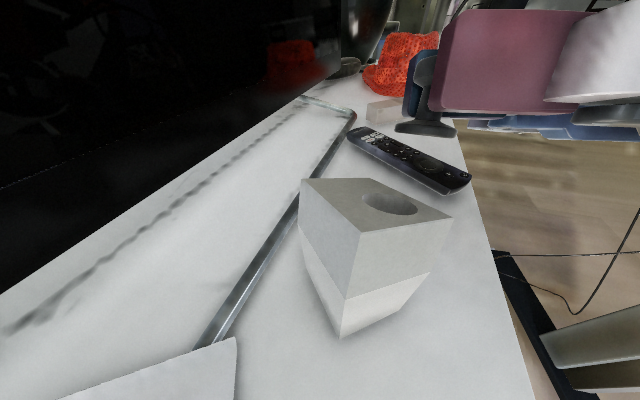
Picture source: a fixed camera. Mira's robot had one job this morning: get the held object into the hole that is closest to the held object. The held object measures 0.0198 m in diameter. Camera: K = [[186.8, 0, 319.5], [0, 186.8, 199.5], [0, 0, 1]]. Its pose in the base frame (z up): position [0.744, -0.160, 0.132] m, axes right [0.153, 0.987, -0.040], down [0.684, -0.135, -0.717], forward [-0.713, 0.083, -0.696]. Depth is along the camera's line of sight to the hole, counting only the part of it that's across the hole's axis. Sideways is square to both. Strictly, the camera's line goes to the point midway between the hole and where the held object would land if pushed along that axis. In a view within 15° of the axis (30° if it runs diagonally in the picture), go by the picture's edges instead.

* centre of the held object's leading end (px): (422, 135)
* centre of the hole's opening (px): (388, 202)
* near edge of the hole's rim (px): (385, 212)
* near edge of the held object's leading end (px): (423, 135)
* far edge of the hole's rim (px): (391, 195)
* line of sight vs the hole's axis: 71 deg
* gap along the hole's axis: 26.4 mm
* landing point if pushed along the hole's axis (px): (401, 202)
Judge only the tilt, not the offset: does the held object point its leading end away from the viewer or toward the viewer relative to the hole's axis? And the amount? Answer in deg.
0 deg
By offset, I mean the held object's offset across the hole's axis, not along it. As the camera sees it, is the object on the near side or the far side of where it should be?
the far side
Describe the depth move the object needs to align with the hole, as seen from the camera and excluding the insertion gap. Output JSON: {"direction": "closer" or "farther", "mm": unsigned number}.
{"direction": "closer", "mm": 4.6}
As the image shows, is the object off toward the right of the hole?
Yes
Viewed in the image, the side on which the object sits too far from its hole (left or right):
Right
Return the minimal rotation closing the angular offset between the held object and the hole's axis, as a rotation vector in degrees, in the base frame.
[0, 1, 0]
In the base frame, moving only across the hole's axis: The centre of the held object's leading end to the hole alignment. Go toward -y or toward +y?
-y
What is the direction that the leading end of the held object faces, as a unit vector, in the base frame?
[0.35, -0.20, -0.92]
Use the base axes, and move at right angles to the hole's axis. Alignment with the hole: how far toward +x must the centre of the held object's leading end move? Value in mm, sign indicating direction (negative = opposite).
0.7
